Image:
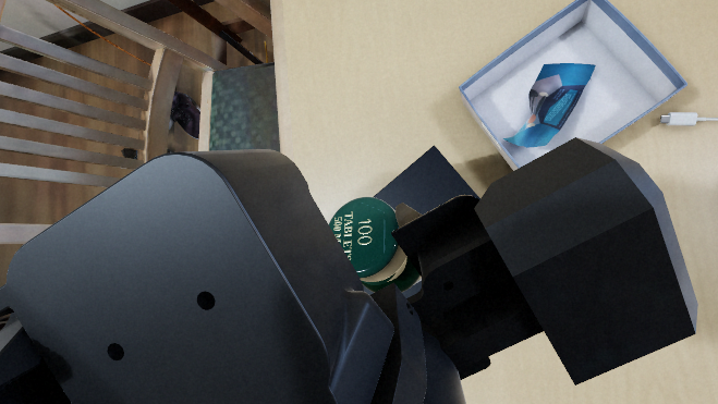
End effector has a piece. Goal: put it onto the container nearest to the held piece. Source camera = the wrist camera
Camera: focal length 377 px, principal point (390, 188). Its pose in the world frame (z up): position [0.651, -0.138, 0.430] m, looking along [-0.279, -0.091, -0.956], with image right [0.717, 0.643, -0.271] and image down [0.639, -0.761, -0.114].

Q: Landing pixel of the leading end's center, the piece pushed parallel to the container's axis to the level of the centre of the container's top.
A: (390, 241)

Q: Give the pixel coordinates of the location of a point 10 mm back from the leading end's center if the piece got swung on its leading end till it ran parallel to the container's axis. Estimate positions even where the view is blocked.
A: (368, 243)

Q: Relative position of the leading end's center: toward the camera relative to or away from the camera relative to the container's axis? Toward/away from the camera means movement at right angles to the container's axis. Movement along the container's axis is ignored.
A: Toward

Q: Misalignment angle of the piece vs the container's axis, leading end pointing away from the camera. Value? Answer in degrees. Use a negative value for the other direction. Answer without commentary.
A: -5

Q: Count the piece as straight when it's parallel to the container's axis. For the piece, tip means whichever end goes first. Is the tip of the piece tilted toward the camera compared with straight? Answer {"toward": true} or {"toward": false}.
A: {"toward": true}

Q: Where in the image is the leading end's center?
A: (374, 243)

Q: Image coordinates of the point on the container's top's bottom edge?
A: (378, 285)

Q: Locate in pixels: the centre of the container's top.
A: (374, 258)

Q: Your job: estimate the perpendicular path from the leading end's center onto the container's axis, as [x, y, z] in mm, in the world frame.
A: [-0.9, -14.4, 0.0]

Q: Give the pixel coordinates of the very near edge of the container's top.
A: (399, 255)

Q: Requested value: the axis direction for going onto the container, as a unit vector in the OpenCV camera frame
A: [0.27, 0.11, 0.96]

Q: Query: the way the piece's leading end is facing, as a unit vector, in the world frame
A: [0.25, -0.10, -0.96]

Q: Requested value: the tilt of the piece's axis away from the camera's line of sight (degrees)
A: 28°

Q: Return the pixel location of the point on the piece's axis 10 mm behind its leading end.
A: (366, 238)

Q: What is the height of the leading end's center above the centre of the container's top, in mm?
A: 31.2 mm

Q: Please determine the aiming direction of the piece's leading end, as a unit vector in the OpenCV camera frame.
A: [0.37, 0.34, 0.86]

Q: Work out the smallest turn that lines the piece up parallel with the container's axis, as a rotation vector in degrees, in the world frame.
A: [6, 14, 0]

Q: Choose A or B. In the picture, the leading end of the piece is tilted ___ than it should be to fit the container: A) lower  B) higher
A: A

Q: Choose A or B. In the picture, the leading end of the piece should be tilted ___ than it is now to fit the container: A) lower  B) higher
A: B
